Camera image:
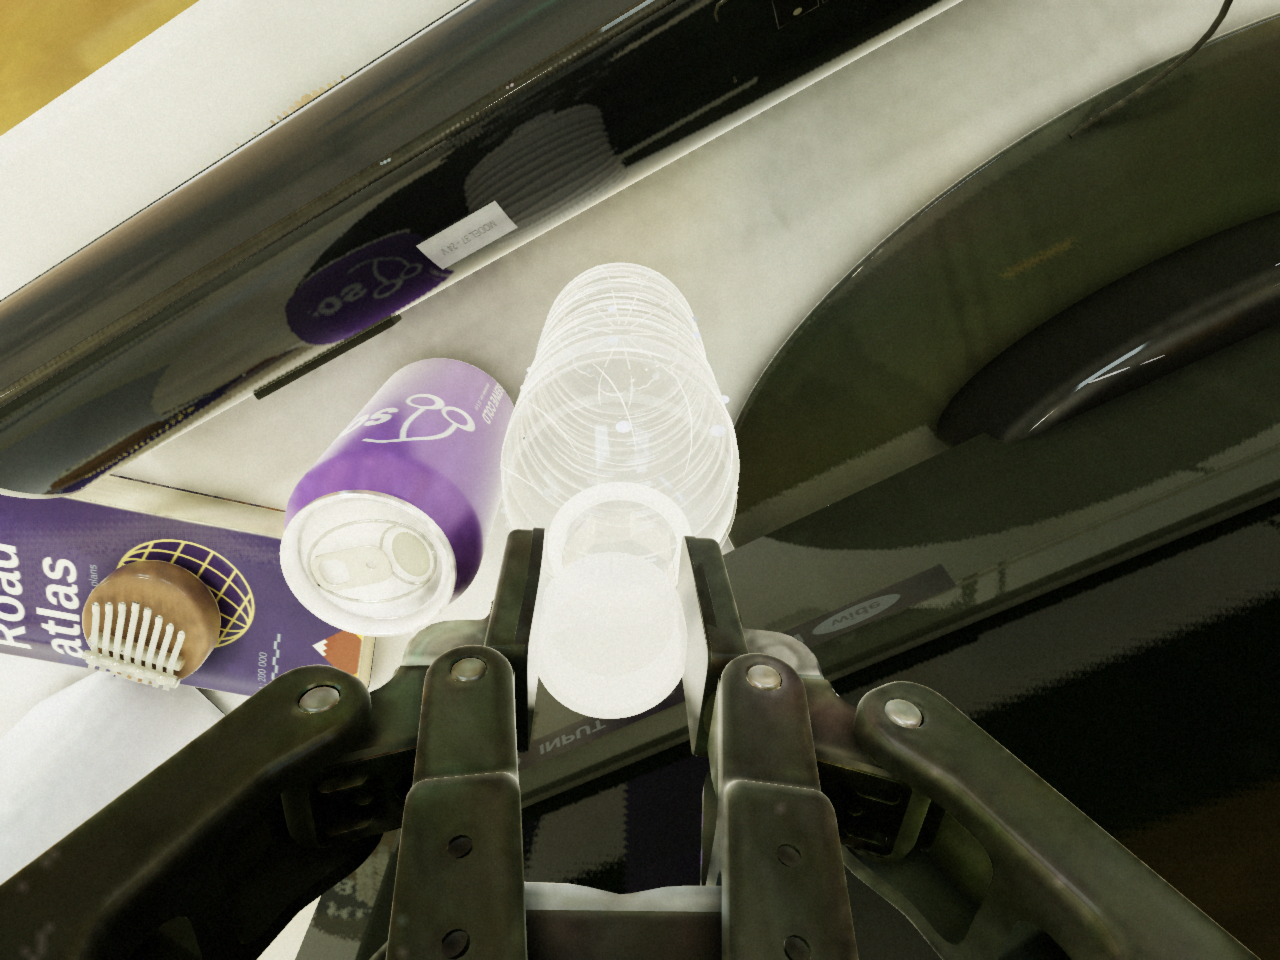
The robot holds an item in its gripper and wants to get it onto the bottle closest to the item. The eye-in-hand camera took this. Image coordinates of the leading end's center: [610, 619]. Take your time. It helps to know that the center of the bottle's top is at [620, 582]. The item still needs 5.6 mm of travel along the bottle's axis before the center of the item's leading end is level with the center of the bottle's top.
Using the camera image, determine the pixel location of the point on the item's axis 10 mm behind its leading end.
[611, 643]
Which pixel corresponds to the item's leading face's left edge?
[537, 619]
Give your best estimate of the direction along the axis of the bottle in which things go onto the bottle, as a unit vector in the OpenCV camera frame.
[-0.02, -0.46, 0.89]
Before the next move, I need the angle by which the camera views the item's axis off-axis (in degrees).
26°
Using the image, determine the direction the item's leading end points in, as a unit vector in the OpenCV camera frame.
[-0.05, -0.27, 0.96]
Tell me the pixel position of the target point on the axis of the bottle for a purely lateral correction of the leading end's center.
[620, 599]
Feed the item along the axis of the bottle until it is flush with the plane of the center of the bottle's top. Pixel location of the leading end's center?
[611, 602]
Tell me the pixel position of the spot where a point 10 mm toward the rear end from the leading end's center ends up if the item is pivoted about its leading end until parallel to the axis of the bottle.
[610, 652]
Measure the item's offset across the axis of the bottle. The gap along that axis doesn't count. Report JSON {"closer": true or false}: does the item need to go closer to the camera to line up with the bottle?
{"closer": true}
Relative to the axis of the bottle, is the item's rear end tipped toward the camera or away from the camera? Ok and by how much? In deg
toward, 12°
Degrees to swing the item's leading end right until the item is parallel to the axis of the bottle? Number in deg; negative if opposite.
1
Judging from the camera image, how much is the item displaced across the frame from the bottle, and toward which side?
1.9 mm toward the left
